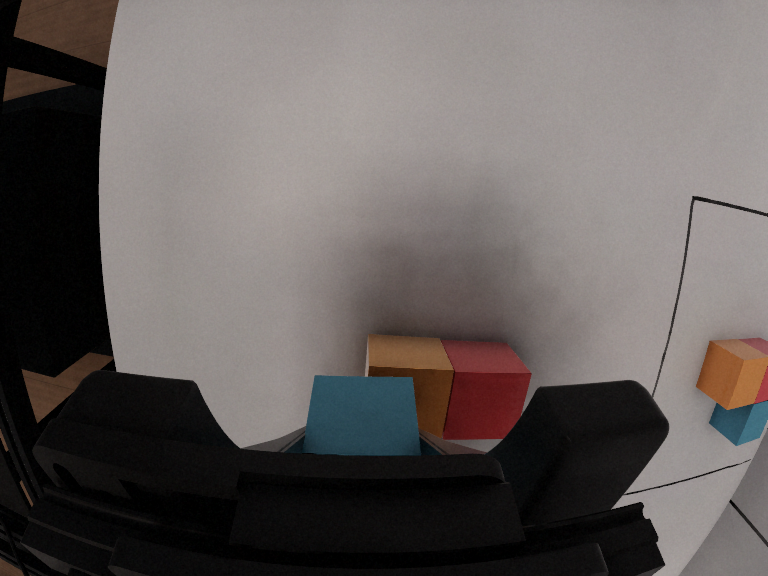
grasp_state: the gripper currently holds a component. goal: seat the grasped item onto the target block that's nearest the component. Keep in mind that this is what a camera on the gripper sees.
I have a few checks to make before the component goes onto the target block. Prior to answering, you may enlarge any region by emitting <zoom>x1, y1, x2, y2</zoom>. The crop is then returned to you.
<zoom>240, 250, 530, 540</zoom>
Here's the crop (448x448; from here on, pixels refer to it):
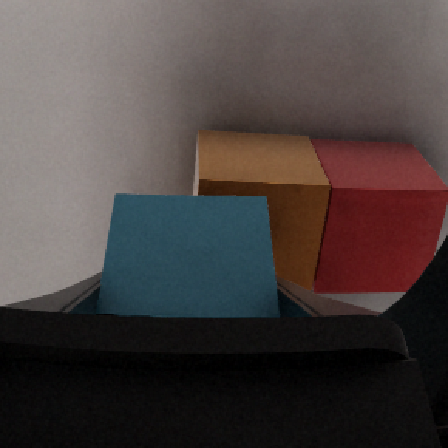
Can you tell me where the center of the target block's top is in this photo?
(258, 239)
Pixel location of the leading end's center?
(190, 246)
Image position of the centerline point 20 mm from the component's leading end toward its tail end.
(189, 301)
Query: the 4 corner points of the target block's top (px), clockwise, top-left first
(198, 178), (331, 185), (311, 292), (189, 288)
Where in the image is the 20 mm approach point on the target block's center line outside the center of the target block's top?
(265, 276)
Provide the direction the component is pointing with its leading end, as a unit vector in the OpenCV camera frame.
[-0.02, -0.49, 0.87]
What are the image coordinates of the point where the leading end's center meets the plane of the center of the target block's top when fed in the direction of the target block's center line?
(190, 219)
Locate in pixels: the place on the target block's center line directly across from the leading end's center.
(263, 266)
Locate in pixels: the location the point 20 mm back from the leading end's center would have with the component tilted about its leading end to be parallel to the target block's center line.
(190, 288)
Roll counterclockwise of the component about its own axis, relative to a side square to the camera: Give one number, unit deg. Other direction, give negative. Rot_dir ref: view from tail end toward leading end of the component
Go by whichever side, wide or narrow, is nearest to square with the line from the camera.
1
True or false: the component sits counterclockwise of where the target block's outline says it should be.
True.
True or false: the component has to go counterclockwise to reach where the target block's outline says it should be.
False.
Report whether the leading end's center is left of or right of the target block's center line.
left
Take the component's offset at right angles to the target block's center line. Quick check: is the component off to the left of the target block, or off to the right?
It's off to the left.
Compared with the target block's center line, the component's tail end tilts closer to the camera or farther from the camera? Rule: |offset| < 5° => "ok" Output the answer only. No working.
farther
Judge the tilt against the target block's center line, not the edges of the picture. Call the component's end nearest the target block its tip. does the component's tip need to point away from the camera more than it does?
yes
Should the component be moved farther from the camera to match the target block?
Yes
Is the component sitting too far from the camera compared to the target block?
No
